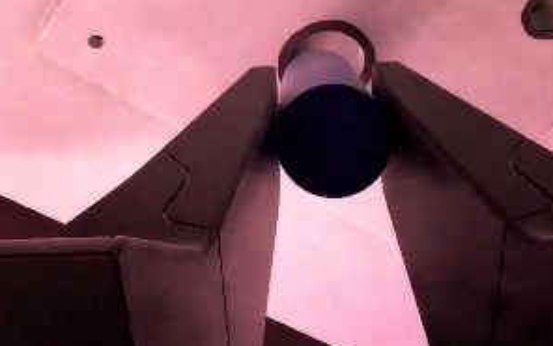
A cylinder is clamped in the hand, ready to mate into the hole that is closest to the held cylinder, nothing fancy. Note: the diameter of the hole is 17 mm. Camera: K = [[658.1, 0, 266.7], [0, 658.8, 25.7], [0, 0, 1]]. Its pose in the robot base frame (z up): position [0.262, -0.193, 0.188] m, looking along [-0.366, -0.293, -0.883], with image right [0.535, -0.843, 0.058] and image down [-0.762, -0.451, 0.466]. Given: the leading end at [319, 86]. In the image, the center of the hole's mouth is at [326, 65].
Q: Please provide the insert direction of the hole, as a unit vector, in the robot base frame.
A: [0.00, 0.00, -1.00]
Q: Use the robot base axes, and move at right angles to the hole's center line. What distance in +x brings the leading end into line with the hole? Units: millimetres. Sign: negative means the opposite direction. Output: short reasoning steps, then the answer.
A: Move right ≈ 2.6 mm, along [0.73, -0.69, 0.00]
Move away from the camera ≈ -0.1 mm, along [-0.69, -0.73, 0.00]
x: 2.6 × 0.73 + -0.1 × -0.69 = 2.0 mm
So: 2.0
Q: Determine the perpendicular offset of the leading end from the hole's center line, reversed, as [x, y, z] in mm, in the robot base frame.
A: [2.0, -1.7, 0.0]
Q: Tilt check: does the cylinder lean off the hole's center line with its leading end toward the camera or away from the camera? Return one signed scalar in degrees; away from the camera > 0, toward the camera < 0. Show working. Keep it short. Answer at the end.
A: If it were straight, the cylinder would be seen about 34° from end-on
It's seen about 9° from end-on
Its back end leans 34 - 9 = 25° toward the camera, so its leading end points away from the camera
So: 25
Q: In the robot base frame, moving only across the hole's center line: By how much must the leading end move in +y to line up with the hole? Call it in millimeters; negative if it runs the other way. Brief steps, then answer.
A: Move right ≈ 2.6 mm, along [0.73, -0.69, 0.00]
Move away from the camera ≈ -0.1 mm, along [-0.69, -0.73, 0.00]
y: 2.6 × -0.69 + -0.1 × -0.73 = -1.7 mm
So: -1.7
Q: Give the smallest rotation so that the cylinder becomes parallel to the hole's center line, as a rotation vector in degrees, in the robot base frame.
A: [18, -18, 0]
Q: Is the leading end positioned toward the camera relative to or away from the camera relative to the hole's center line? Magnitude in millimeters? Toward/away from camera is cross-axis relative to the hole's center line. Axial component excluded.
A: Away, 0.1 mm
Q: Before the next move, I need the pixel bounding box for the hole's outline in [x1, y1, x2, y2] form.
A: [288, 31, 364, 97]
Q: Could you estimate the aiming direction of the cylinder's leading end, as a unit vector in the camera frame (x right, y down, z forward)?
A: [0.04, -0.06, 1.00]
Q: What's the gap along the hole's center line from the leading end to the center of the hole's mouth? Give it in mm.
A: 7.4 mm
